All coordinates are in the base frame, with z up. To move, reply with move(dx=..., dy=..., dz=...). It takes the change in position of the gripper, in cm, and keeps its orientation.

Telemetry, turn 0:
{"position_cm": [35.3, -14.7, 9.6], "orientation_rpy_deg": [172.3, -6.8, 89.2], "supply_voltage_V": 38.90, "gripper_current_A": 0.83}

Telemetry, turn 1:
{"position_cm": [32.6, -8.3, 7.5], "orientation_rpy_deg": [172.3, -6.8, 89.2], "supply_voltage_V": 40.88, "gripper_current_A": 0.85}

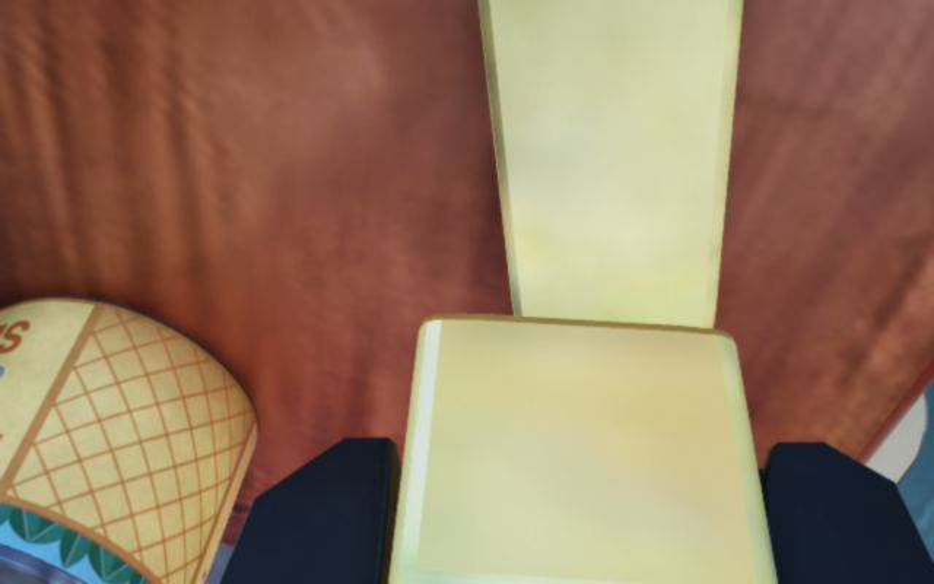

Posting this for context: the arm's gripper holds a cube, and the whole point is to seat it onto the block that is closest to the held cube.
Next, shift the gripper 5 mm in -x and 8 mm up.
move(dx=-0.5, dy=0.0, dz=0.8)

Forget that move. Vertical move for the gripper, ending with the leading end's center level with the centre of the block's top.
move(dx=0.0, dy=0.0, dz=-3.6)

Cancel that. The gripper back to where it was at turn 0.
move(dx=2.7, dy=-6.4, dz=2.1)
